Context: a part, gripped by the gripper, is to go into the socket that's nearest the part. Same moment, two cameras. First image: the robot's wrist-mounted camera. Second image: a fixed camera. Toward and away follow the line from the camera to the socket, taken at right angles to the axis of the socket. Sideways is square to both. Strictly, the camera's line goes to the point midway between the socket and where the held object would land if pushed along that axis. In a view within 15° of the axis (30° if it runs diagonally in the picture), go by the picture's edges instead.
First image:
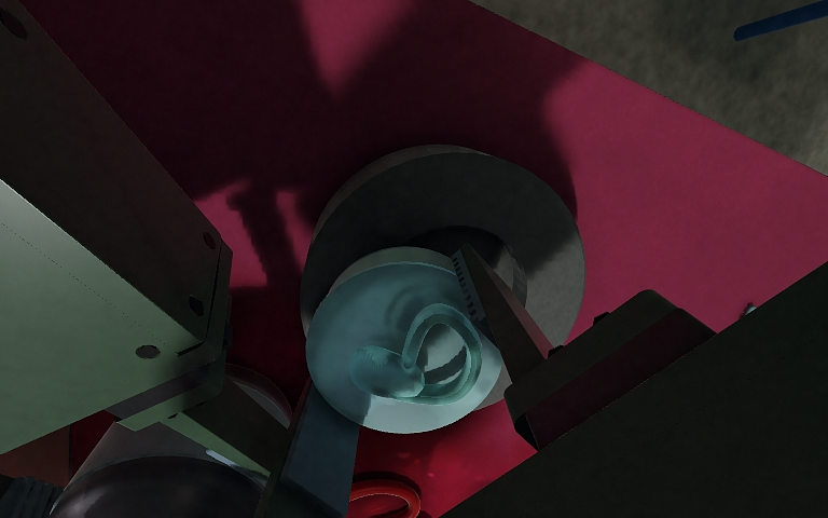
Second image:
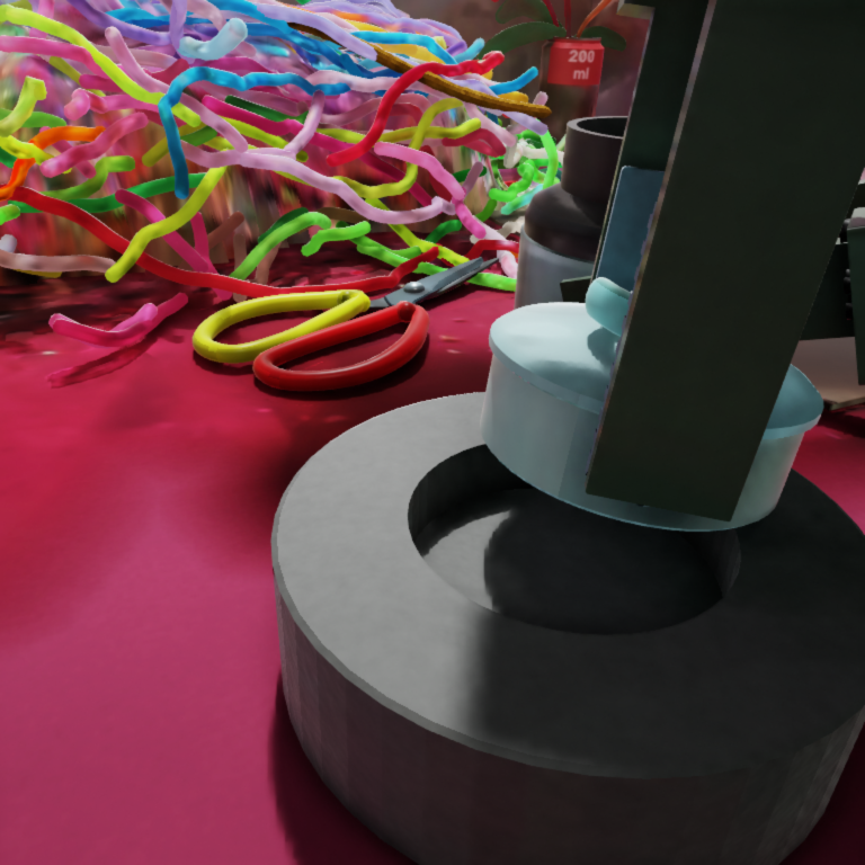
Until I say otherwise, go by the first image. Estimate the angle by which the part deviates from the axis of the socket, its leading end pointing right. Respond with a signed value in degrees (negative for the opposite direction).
7

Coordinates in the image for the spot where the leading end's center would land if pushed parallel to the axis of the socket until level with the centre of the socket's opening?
(403, 314)

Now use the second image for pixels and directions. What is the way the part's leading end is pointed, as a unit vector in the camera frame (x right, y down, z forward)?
[-0.15, 0.90, 0.42]

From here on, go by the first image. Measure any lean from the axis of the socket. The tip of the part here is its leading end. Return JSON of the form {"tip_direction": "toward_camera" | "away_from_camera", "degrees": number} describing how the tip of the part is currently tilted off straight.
{"tip_direction": "away_from_camera", "degrees": 3}

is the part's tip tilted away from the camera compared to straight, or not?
yes

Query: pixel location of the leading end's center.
(405, 323)

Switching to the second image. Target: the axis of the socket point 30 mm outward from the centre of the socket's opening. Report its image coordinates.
(589, 385)

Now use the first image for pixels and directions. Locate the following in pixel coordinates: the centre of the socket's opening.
(450, 303)

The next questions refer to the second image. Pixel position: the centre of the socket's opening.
(570, 518)

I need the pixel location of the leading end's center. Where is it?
(623, 452)

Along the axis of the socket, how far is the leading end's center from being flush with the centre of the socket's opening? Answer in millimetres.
6.9 mm

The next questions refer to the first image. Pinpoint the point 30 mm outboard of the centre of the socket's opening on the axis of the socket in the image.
(472, 343)

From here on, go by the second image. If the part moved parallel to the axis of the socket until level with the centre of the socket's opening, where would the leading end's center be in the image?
(619, 479)

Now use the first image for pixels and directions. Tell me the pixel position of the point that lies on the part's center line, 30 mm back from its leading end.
(405, 370)

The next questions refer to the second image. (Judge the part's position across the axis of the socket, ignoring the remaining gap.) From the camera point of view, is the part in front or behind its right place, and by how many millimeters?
Behind, 18.1 mm

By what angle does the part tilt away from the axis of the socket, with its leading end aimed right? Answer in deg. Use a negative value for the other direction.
-5
